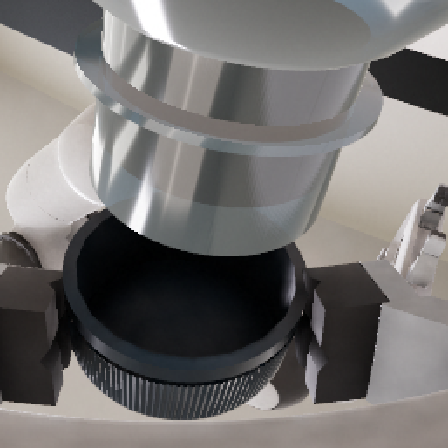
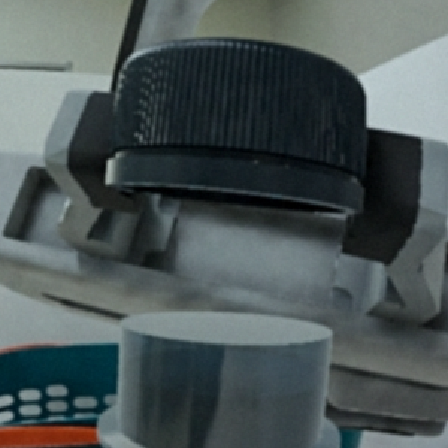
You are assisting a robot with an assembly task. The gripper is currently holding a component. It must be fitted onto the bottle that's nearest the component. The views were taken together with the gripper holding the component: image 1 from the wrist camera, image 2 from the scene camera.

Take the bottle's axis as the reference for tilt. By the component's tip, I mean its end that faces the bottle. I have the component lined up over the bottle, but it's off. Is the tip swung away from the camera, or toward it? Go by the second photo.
Away from the camera.
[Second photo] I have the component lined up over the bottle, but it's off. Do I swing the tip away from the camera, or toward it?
Toward the camera.
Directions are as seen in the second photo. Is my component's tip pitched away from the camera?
Yes.
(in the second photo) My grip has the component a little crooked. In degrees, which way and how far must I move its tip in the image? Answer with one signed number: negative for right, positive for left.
-4°
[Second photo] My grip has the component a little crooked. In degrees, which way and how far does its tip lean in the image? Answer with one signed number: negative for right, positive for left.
4°
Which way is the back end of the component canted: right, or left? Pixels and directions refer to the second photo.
It's canted right.
